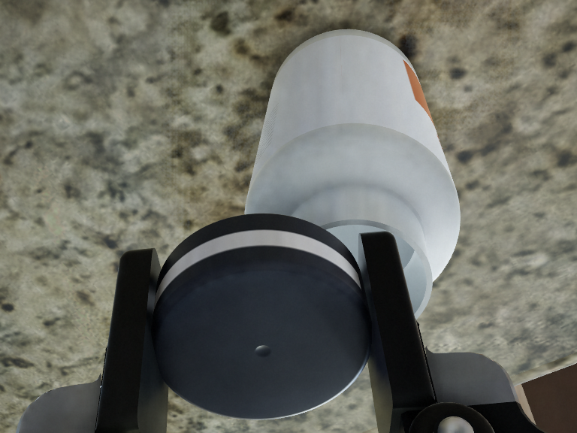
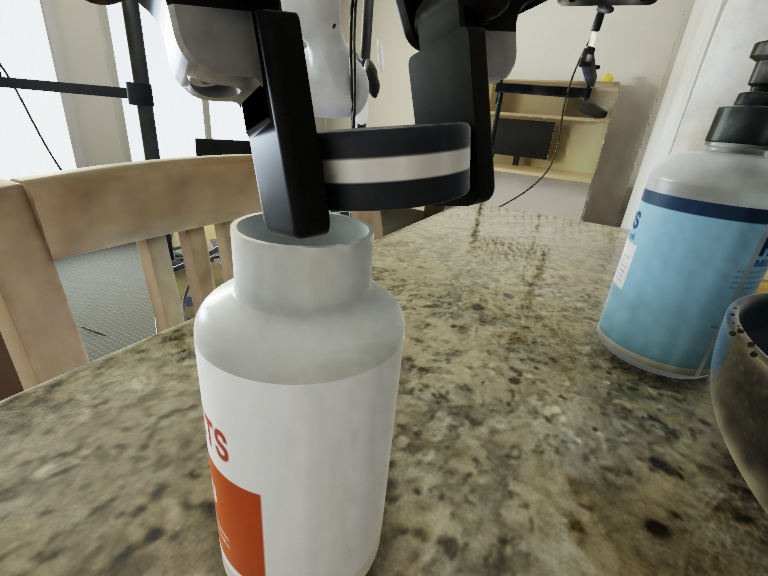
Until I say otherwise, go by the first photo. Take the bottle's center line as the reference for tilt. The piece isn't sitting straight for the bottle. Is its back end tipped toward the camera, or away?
Away
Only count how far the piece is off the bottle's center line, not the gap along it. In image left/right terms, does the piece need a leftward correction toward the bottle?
No
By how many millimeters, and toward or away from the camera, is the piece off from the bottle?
2.0 mm toward the camera.
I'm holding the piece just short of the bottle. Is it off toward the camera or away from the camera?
It's off toward the camera.
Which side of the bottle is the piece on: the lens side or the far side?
the lens side
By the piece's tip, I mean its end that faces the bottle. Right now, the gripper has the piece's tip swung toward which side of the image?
Left
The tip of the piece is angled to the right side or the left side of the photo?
It is angled to the left side.
